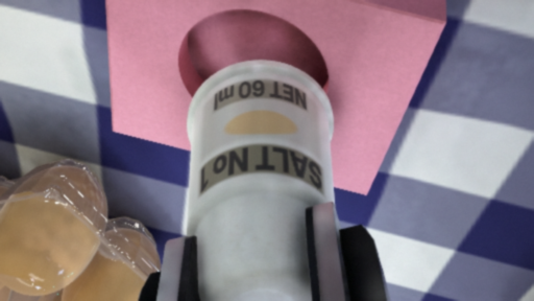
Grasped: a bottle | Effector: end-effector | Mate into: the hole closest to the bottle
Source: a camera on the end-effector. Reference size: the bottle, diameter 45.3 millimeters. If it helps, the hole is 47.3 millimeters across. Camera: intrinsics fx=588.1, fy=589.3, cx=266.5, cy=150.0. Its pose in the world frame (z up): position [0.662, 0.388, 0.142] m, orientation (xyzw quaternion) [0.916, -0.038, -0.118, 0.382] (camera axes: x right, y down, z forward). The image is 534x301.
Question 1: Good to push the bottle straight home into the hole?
No. Swing the bottle's back end 9° to the left and 12° further from the camera, pivoting on its leading end. Move the bottle 7 mm to the left and 10 mm nearer to the camera. Then push it straight in.
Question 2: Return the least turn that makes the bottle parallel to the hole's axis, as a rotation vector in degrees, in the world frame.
[7, -13, 0]
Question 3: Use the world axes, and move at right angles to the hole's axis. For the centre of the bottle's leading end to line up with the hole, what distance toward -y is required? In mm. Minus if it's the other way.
-12
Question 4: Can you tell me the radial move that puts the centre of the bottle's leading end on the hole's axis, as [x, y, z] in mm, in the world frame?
[-2.1, 12.2, 0.0]
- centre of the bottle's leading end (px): x=260, y=123
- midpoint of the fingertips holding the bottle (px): x=260, y=242
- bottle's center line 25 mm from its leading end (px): x=261, y=174
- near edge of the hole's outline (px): x=270, y=13
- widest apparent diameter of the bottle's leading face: 145 px
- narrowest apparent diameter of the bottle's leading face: 119 px
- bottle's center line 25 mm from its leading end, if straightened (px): x=243, y=183
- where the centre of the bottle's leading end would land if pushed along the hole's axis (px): x=265, y=106
